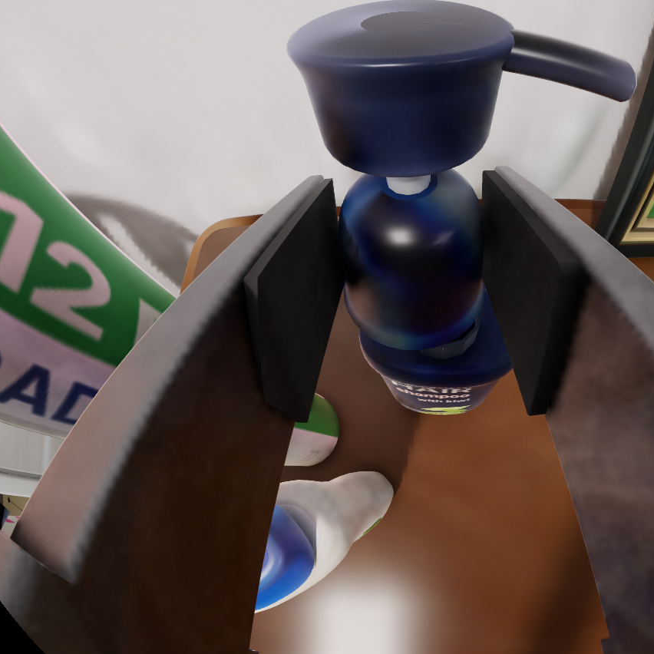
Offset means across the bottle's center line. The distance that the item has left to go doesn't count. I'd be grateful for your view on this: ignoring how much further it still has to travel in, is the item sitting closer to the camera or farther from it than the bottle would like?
closer

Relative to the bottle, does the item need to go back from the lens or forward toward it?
Back from the lens, 8 mm.

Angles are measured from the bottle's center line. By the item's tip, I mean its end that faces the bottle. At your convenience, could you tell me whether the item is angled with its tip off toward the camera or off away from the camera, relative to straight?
Toward

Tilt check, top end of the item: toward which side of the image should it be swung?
Left

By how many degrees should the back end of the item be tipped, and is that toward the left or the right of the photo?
2°, toward the left.

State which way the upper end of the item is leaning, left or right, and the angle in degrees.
Right, 2 degrees

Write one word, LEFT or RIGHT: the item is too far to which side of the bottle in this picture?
LEFT
